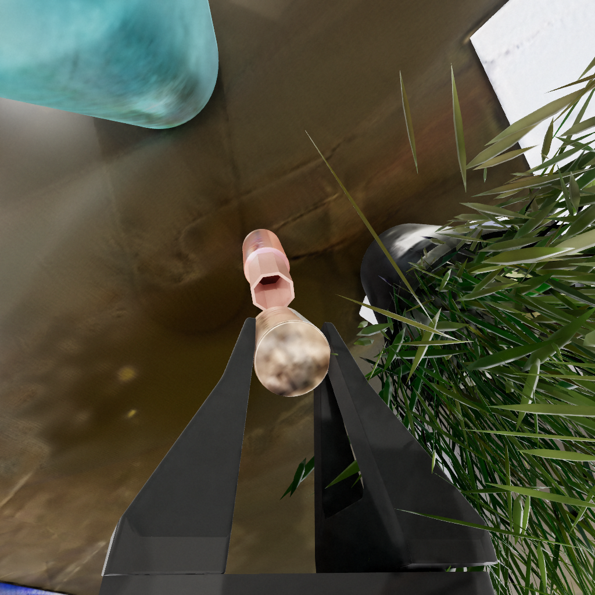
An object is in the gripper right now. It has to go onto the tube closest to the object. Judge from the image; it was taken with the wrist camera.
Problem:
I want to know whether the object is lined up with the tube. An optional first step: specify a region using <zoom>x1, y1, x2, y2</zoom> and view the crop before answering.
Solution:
<zoom>170, 200, 420, 450</zoom>
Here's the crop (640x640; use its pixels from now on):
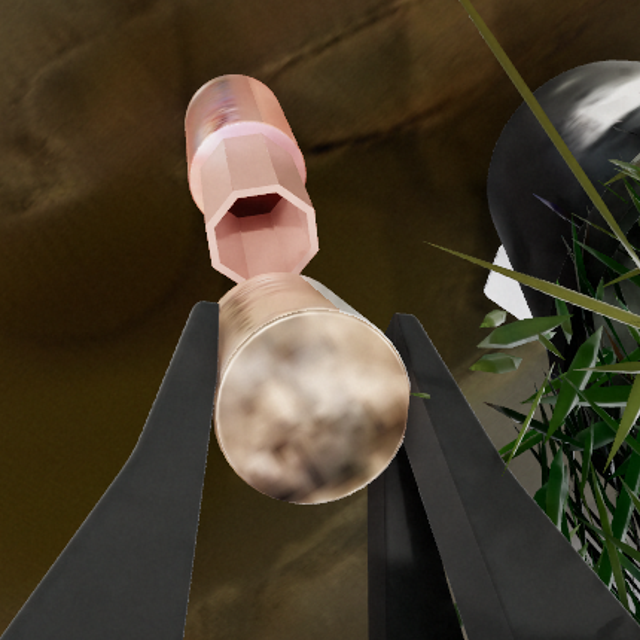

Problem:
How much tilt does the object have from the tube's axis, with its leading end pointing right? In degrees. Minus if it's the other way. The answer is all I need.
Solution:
-5

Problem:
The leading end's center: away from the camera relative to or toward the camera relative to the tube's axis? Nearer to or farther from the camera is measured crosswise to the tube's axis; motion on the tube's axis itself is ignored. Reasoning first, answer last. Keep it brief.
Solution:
Leading end at (278, 348), tube at (263, 237)
Gap along the axis ≈ 16.3 mm
Pushed straight on, it lands at (268, 303)
Its miss has a component of 65.2 px away from the camera
Scale that way ≈ 4.96 px/mm
Offset = 65.2 / 4.96 = 13.1 mm
Answer: away

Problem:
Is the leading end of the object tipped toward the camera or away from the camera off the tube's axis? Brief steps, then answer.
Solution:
If it were straight, the object would be seen about 31° from end-on
It's seen about 15° from end-on
Its rear end leans 31 - 15 = 16° toward the camera, so its leading end points away from the camera
Answer: away
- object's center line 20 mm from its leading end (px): (296, 377)
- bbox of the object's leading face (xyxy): [200, 271, 353, 423]
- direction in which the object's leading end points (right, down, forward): [-0.19, -0.11, 0.98]
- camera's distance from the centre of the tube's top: 15.6 cm
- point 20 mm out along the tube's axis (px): (275, 287)
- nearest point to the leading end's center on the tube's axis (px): (272, 277)
